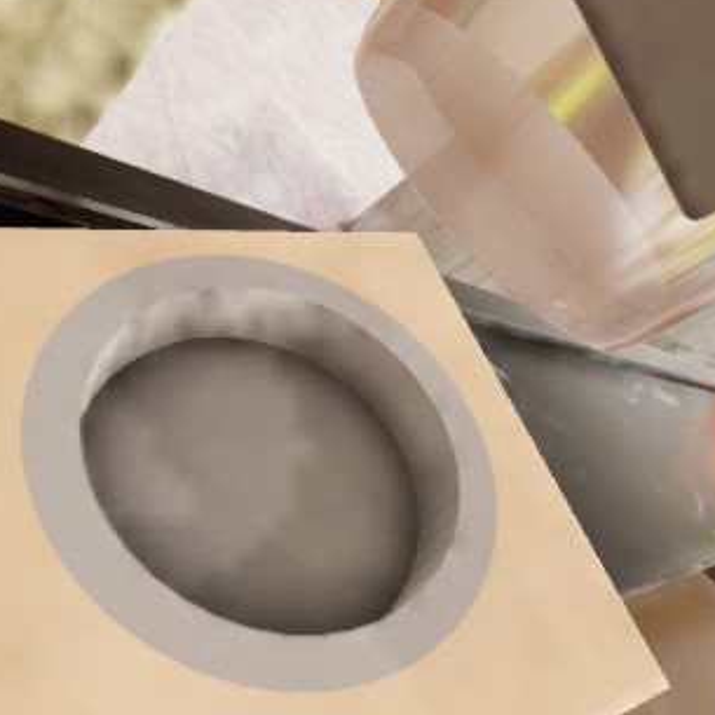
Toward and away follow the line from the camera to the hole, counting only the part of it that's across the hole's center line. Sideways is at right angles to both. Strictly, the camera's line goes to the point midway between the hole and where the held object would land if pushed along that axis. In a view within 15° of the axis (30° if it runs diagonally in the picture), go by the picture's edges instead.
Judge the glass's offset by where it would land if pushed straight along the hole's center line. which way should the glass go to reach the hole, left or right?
left

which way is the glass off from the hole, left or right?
right

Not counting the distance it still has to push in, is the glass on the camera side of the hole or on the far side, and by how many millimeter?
On the far side, 26 mm.

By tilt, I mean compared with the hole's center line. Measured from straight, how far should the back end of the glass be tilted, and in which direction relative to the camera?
12°, toward the camera

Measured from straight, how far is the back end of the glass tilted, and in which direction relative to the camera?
12°, away from the camera

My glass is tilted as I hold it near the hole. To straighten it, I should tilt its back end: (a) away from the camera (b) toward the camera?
b

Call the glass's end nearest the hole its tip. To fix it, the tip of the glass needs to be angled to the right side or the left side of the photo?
It needs to be angled to the right side.

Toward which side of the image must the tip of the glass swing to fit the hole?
Right
